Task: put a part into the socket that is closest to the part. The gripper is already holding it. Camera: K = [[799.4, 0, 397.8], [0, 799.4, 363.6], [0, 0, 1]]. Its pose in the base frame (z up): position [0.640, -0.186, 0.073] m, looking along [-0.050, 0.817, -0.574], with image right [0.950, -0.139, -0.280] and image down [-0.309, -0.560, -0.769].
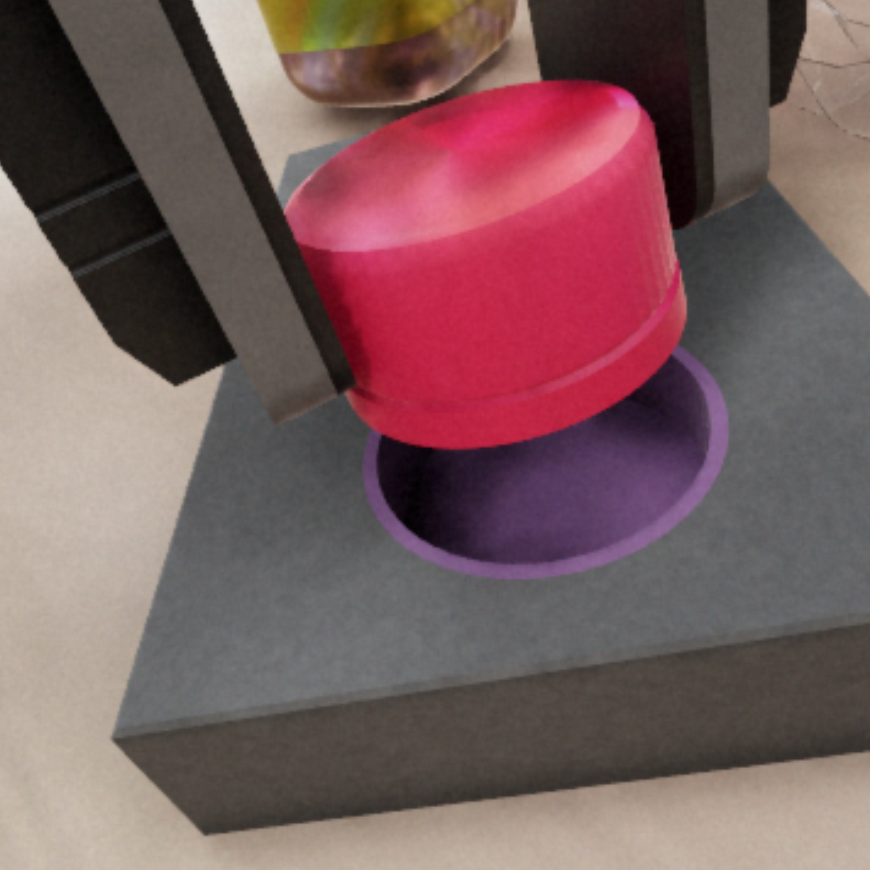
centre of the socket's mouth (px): x=533, y=426
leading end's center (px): x=506, y=330
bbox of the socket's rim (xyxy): [377, 326, 711, 563]
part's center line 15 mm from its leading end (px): x=459, y=173
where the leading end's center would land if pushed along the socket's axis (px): x=535, y=442
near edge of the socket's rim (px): x=567, y=558
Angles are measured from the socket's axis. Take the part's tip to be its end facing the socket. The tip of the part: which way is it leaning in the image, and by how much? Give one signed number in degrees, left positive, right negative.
-2°
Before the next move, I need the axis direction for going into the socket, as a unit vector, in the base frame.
[0.00, 0.00, -1.00]
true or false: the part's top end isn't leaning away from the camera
false
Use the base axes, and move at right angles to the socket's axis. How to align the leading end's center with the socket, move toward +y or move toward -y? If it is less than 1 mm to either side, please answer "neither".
+y
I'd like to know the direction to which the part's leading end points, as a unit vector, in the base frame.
[0.03, -0.06, -1.00]
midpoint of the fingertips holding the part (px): x=457, y=200
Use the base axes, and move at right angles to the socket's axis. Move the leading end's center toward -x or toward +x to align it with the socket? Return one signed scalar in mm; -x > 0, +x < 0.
-0.5
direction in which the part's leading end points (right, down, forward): [0.31, 0.79, 0.53]
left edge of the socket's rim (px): x=373, y=464
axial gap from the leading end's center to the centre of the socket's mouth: 13.7 mm
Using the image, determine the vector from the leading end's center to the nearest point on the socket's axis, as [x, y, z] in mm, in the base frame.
[0.5, 2.1, 0.0]
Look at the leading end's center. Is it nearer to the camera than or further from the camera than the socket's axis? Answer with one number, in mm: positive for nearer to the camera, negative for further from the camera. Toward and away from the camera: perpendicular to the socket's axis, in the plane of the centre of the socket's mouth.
+2.2
